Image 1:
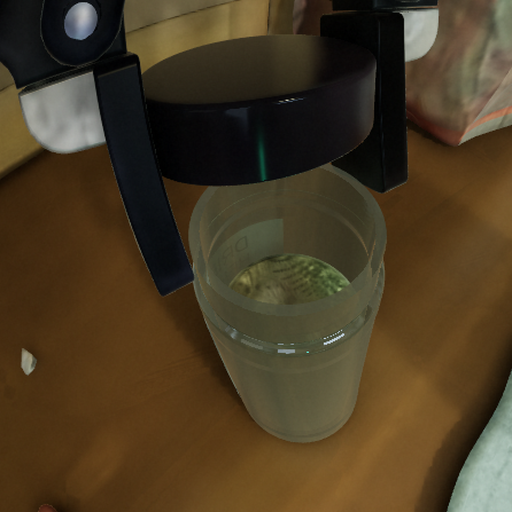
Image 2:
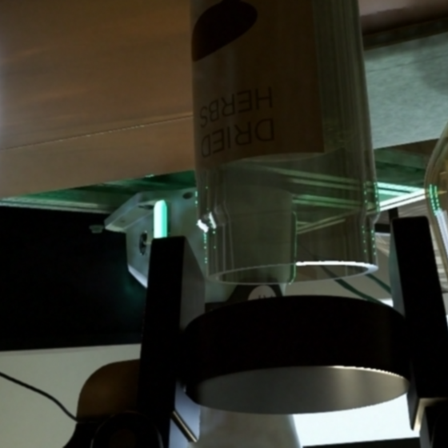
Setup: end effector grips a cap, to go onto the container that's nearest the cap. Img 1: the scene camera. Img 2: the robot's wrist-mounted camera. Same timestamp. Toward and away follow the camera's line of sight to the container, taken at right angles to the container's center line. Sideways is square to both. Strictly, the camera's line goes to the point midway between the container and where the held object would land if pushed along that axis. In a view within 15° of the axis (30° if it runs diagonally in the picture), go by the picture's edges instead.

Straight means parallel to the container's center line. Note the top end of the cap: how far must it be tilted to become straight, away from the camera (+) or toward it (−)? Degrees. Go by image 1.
-14°
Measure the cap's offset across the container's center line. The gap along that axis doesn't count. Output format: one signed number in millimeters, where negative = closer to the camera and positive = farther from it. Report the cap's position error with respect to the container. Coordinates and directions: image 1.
12.9
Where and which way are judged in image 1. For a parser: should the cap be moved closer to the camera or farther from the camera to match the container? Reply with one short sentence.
It should be moved closer to the camera.
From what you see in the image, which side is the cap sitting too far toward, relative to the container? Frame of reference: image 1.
The left
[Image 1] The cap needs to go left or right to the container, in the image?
Right
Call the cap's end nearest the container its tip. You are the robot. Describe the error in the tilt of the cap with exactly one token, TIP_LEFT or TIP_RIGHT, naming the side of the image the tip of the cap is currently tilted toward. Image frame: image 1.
TIP_RIGHT
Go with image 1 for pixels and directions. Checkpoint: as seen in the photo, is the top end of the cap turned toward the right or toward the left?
left
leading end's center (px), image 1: [257, 123]
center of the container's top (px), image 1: [287, 223]
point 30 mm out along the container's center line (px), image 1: [295, 80]
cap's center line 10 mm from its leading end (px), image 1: [254, 70]
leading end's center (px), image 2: [294, 332]
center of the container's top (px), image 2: [291, 274]
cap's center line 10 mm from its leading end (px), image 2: [297, 382]
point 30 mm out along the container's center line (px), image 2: [301, 414]
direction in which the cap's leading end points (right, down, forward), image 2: [-0.02, -0.88, 0.48]
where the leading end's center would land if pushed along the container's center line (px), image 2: [290, 266]
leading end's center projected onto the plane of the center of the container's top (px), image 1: [257, 176]
